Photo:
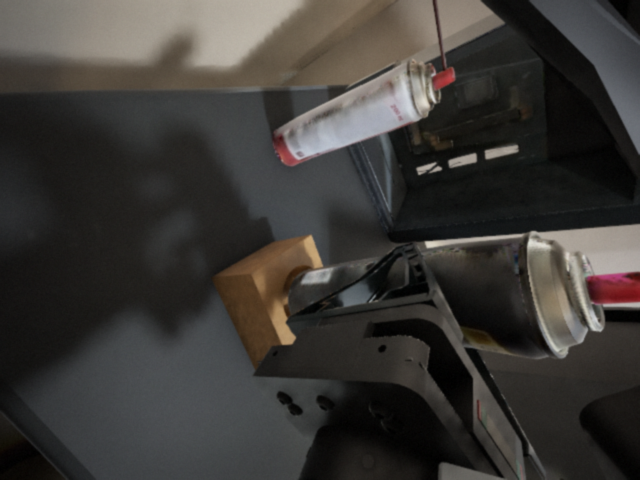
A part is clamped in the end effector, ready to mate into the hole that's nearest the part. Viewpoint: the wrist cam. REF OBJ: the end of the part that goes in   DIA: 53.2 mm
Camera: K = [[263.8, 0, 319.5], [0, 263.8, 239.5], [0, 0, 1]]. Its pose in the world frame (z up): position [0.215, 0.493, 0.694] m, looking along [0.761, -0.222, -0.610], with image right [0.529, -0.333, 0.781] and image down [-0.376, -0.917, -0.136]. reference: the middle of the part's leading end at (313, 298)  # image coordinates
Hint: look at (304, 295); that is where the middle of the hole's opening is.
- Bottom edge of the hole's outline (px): (304, 328)
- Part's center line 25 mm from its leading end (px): (332, 298)
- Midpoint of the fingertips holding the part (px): (427, 281)
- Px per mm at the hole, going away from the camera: 0.8
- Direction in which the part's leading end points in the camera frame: [-0.62, 0.18, 0.76]
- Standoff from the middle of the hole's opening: 7.6 mm
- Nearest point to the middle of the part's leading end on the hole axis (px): (311, 295)
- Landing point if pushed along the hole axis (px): (306, 298)
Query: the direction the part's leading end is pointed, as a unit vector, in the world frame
[0.18, -0.13, -0.98]
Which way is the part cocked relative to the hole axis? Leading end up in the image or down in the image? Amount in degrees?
Down, 1°
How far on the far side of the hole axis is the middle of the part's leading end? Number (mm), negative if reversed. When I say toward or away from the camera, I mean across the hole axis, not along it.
+2.6
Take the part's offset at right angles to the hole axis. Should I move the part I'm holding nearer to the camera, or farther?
I should move it nearer.
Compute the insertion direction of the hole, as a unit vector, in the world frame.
[0.00, 0.00, -1.00]
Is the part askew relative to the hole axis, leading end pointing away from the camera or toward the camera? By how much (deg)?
Away, 13°
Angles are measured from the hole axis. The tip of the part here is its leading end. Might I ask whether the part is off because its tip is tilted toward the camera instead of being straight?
No
